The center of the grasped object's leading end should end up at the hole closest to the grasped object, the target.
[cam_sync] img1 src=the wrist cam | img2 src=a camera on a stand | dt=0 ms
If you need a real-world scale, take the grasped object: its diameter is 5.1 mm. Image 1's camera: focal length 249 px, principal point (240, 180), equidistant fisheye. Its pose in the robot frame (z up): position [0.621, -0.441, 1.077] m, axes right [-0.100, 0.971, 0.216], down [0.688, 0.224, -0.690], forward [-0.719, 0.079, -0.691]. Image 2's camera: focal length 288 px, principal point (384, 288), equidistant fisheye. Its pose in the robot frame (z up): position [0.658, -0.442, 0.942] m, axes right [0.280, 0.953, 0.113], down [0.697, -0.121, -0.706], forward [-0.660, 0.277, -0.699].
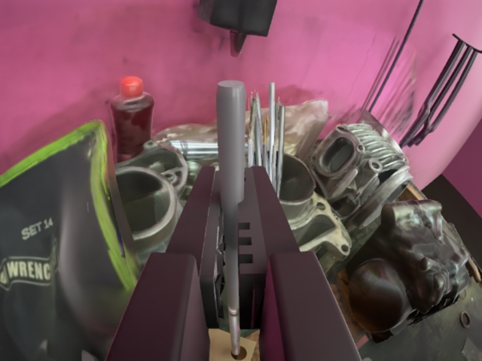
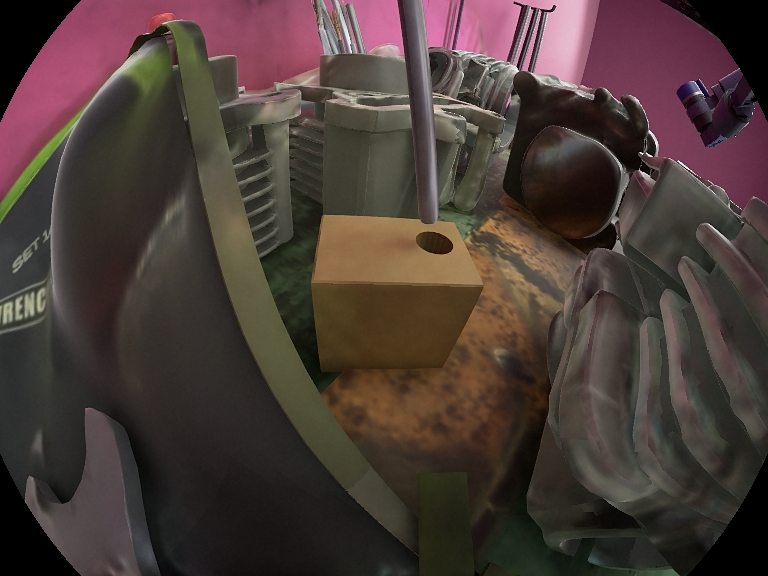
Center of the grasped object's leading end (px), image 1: (235, 352)
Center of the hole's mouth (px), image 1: (239, 353)
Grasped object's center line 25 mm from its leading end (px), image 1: (235, 343)
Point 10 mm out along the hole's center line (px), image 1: (242, 351)
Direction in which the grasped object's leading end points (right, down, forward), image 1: [-0.01, 0.79, 0.62]
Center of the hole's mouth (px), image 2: (434, 242)
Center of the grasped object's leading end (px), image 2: (429, 220)
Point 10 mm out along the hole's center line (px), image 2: (442, 212)
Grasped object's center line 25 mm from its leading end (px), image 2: (423, 125)
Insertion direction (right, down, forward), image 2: [-0.11, 0.71, 0.70]
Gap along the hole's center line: 7.9 mm
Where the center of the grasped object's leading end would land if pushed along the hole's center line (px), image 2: (423, 244)
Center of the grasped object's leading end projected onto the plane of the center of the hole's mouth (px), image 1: (233, 353)
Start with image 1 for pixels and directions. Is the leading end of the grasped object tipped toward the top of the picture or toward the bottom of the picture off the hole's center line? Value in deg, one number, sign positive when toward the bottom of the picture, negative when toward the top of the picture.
7
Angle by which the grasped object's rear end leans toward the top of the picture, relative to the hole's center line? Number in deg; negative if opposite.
7
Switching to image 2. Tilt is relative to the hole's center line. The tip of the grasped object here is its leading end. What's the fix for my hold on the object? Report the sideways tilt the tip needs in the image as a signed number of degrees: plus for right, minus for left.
-13°
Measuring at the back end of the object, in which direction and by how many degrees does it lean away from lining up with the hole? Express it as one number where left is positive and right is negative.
+13°
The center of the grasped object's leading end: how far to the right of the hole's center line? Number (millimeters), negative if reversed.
-3.0
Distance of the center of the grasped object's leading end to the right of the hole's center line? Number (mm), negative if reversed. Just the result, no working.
-3.0
